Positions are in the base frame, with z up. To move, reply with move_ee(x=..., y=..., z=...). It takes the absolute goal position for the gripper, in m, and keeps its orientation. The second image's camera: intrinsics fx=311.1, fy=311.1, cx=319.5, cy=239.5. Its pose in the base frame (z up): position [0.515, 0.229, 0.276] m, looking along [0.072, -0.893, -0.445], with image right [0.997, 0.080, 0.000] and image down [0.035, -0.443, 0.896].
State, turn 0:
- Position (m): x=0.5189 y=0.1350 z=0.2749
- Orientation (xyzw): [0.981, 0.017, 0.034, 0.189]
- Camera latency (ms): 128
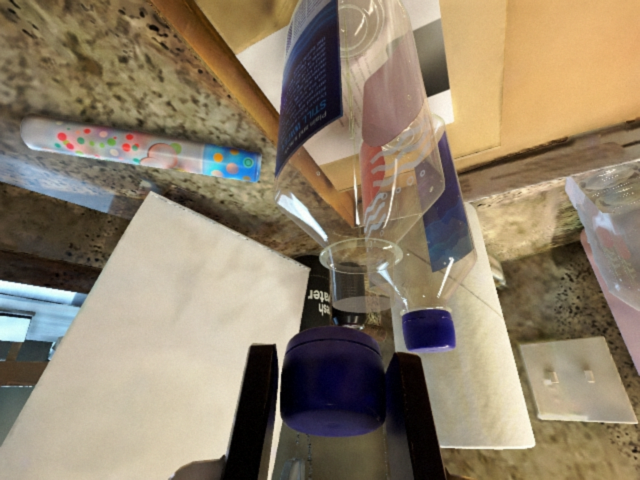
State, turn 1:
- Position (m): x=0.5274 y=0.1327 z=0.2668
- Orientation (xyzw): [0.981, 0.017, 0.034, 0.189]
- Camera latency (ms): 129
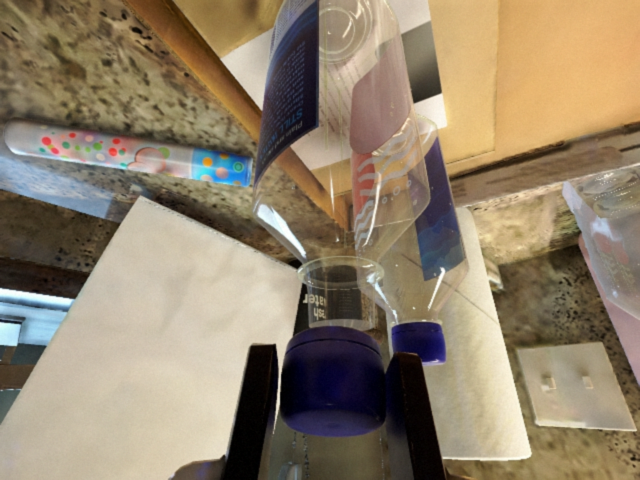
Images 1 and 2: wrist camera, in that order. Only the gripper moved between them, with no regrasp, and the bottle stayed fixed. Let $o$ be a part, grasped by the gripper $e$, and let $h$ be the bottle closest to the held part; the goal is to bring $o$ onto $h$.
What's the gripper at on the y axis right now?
0.1327

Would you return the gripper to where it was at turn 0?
move_ee(x=0.5189, y=0.1350, z=0.2749)
